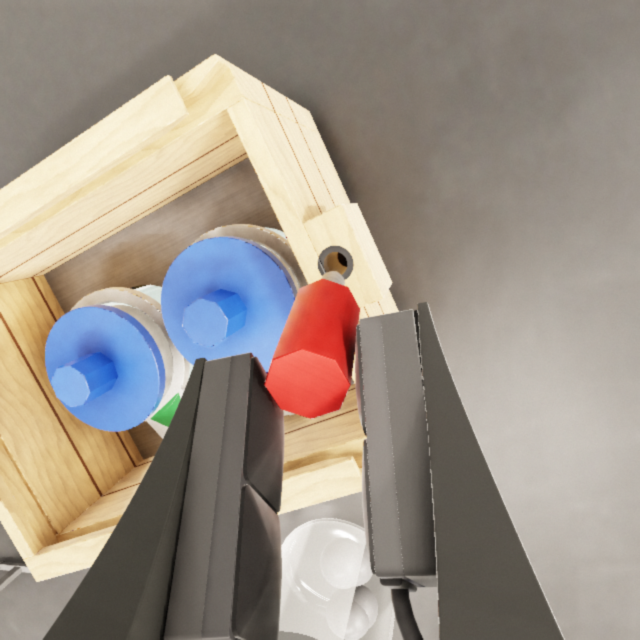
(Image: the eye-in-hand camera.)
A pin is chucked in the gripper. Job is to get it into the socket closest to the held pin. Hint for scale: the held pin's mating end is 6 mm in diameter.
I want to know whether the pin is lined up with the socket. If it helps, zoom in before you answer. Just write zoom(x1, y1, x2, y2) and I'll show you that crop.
zoom(270, 220, 400, 350)
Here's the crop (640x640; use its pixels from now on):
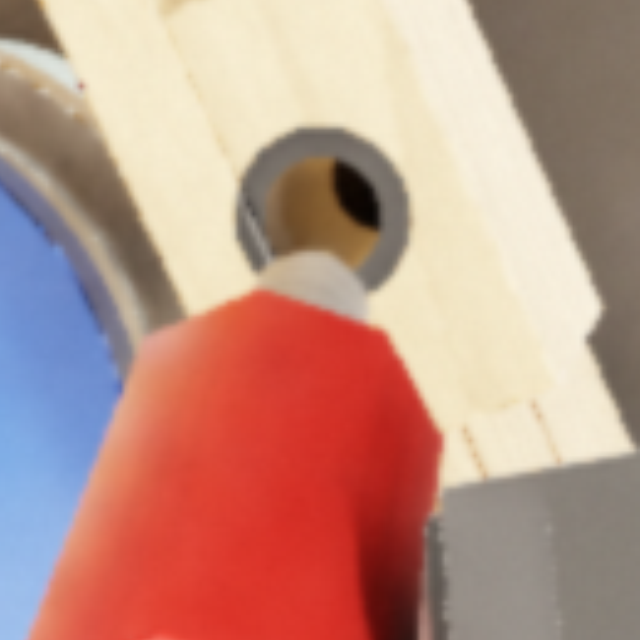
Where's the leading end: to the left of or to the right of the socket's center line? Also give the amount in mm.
right, 4.4 mm
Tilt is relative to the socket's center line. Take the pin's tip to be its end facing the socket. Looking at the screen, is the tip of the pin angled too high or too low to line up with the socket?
Too high
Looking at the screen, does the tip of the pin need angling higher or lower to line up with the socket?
Lower
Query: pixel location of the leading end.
(317,275)
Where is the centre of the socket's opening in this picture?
(321,217)
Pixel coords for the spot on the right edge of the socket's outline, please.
(381,219)
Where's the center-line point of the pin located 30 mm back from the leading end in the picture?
(240,577)
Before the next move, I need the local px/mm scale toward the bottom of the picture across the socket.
16.6
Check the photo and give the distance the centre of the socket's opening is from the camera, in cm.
14.4 cm
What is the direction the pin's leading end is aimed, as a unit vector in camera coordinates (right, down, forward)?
[0.13, -0.49, 0.86]
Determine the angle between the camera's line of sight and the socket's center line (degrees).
15°
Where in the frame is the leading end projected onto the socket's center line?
(233,272)
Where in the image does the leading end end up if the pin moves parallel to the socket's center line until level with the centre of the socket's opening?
(394,219)
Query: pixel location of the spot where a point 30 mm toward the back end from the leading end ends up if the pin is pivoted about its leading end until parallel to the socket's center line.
(153,394)
